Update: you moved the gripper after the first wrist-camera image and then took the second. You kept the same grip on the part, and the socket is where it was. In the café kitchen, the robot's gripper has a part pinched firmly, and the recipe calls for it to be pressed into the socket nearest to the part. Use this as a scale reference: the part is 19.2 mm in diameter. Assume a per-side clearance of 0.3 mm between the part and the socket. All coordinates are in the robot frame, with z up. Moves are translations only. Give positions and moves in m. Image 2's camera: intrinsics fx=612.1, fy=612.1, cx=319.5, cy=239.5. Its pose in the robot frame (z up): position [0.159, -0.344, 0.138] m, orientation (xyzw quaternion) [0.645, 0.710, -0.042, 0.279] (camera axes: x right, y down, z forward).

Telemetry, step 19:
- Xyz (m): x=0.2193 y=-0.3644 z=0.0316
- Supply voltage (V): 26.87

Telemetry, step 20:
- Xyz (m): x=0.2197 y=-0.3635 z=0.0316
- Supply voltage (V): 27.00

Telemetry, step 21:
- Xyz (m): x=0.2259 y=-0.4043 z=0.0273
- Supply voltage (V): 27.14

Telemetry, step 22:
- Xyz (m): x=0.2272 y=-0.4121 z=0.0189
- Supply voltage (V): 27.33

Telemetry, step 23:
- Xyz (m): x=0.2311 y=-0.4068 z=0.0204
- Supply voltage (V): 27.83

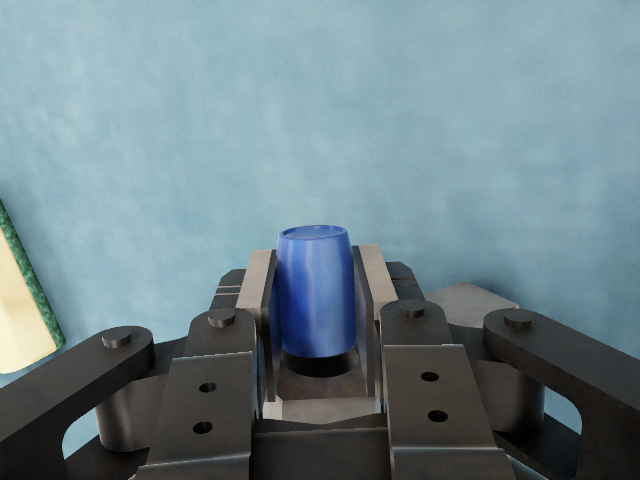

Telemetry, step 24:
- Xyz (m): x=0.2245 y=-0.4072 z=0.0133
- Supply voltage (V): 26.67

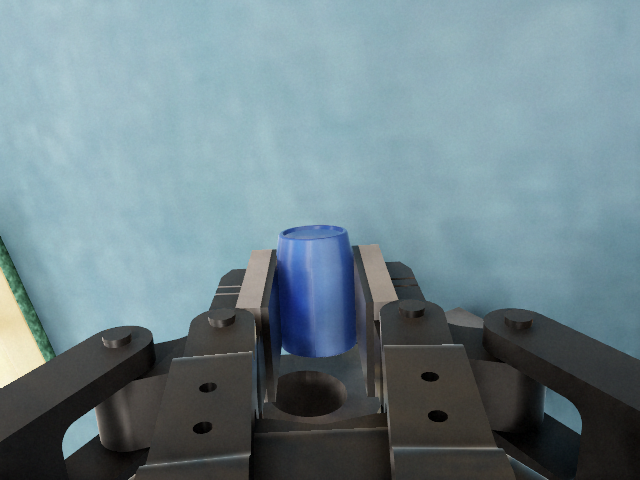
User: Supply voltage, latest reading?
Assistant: 26.67 V
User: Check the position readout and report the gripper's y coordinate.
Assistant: -0.4072 m
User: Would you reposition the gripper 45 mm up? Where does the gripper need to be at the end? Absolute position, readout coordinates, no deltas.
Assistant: x=0.2245 y=-0.4072 z=0.0583
